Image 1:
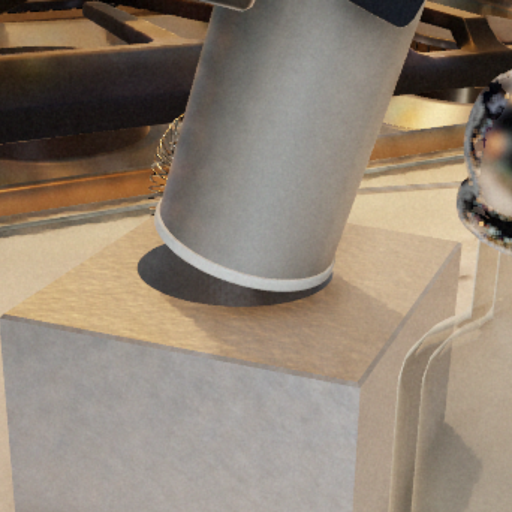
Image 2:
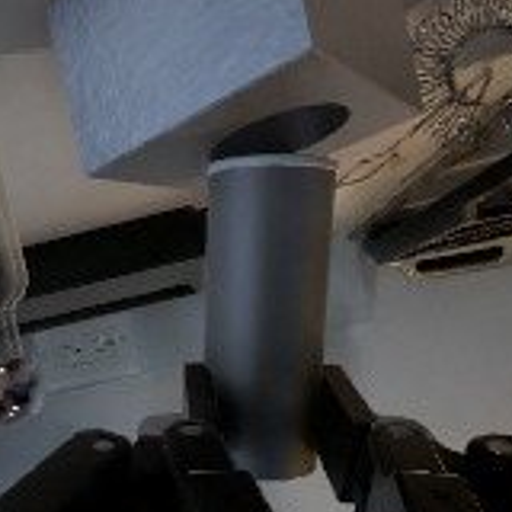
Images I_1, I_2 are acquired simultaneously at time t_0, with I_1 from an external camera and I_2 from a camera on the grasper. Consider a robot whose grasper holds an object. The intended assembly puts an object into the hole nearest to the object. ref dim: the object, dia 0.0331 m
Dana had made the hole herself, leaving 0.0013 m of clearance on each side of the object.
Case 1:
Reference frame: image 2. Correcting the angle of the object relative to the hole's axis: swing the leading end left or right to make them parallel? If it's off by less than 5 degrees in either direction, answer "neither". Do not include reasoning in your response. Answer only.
Left
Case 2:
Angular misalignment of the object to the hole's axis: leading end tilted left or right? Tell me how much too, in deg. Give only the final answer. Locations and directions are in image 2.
Right, 15.2 degrees
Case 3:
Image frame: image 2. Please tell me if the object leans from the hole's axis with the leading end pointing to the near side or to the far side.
Near side
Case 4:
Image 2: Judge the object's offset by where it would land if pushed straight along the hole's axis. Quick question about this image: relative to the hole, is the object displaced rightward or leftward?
It's displaced leftward.
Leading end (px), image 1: (245,241)
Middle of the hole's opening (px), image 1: (236,268)
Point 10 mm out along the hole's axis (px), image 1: (237,217)
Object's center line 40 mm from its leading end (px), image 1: (309,36)
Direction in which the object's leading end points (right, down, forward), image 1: [-0.35, 0.80, 0.49]
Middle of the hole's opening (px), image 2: (277,138)
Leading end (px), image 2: (271,165)
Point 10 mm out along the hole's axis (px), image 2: (286,177)
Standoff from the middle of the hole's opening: 6.3 mm
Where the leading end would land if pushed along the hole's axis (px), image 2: (266,141)
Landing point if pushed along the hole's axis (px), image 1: (244,273)
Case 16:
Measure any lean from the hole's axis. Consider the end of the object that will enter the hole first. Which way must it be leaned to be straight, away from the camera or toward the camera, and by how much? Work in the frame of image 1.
Toward the camera, 7.7°
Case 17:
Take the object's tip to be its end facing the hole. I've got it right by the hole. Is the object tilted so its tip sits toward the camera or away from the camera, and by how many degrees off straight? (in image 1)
Tip away from the camera, 7.7°
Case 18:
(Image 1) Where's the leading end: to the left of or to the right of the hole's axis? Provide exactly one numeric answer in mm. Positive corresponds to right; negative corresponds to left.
+1.5
